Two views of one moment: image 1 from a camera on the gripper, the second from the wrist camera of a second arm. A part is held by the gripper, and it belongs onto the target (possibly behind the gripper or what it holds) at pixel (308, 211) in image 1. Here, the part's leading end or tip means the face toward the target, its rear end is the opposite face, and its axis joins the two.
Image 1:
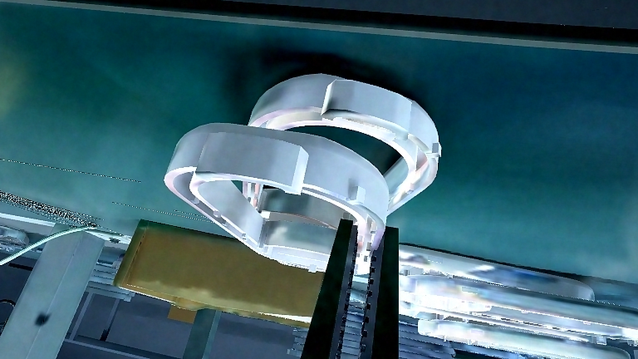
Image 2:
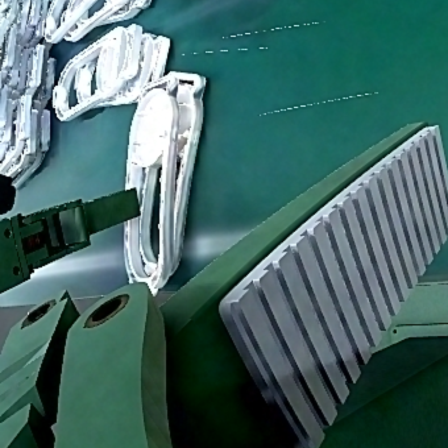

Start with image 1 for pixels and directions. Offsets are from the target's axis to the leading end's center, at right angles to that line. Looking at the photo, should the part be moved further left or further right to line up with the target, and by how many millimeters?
Further right, 0.9 mm
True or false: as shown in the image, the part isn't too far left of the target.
False
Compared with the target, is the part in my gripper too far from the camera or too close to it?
It's too close to the camera.
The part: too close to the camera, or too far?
Too close
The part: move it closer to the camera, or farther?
Farther
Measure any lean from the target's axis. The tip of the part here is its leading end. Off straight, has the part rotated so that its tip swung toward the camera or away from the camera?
Toward the camera
